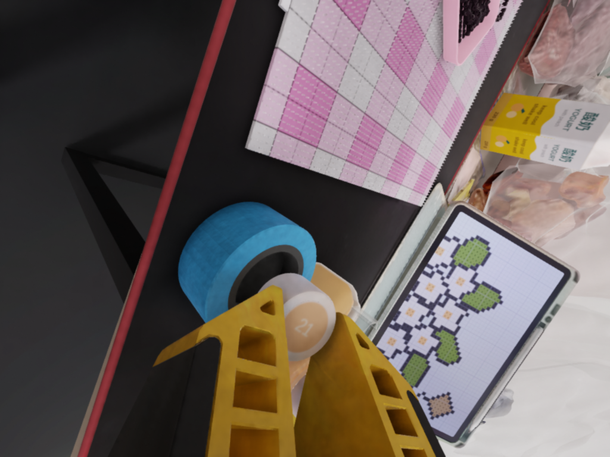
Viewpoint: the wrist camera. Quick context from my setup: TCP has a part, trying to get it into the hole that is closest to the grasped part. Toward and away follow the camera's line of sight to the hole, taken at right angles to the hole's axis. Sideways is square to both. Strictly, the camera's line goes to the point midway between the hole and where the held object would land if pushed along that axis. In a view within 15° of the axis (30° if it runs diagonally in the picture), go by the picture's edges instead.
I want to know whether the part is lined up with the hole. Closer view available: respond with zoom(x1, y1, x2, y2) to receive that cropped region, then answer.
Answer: zoom(210, 230, 350, 370)
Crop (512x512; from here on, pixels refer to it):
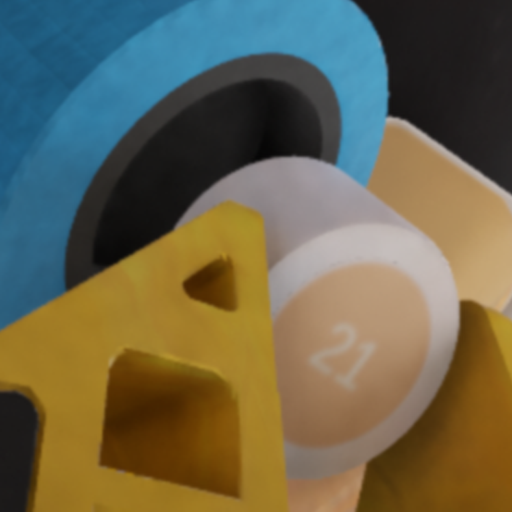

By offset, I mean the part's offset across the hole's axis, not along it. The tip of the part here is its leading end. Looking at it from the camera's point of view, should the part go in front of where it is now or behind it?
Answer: front

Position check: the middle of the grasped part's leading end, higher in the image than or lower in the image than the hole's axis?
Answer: Lower

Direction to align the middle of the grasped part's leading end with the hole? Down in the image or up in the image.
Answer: Up

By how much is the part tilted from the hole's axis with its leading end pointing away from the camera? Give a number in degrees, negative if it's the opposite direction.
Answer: 22

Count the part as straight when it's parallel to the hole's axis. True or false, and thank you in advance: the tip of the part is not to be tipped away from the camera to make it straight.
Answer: True

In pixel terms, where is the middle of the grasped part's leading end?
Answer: (271, 271)

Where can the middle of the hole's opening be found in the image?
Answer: (217, 201)

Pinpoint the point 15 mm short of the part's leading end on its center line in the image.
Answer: (329, 336)

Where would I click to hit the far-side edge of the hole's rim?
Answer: (271, 253)

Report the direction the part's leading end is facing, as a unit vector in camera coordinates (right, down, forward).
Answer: [-0.47, -0.20, 0.86]

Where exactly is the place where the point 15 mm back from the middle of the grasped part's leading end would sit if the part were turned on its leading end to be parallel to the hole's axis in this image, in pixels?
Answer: (358, 354)

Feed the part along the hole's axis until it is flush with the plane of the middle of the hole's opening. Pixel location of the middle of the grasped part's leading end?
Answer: (217, 220)
